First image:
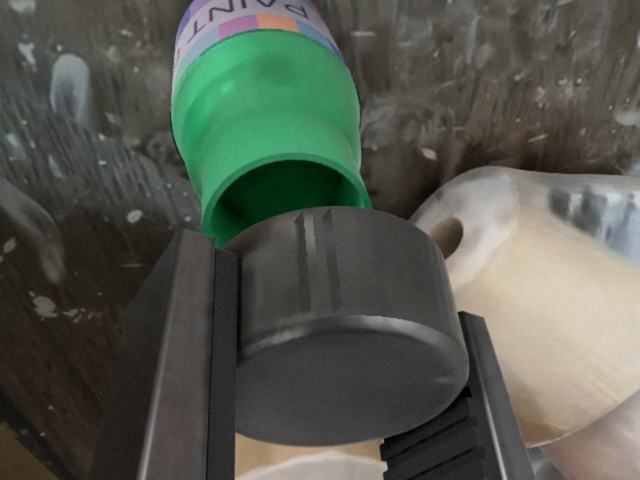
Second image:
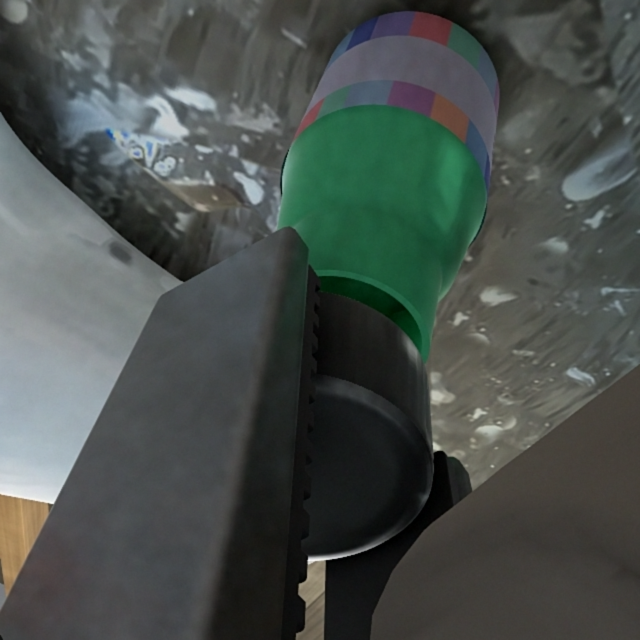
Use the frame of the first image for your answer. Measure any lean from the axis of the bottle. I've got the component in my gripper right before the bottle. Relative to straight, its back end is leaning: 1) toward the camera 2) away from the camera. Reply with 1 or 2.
2

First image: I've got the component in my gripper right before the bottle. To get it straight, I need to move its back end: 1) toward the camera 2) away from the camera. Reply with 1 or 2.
1

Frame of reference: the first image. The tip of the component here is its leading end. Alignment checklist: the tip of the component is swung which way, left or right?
right

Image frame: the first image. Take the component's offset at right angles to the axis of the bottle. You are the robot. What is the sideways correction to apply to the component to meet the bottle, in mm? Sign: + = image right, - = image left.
-3.4 mm

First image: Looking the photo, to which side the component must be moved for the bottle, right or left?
Left

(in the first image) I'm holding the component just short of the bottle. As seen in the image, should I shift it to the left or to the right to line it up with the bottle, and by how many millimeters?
To the left, 3.4 mm

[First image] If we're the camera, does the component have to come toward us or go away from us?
toward us

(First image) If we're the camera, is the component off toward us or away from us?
away from us

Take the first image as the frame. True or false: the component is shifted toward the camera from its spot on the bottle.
False
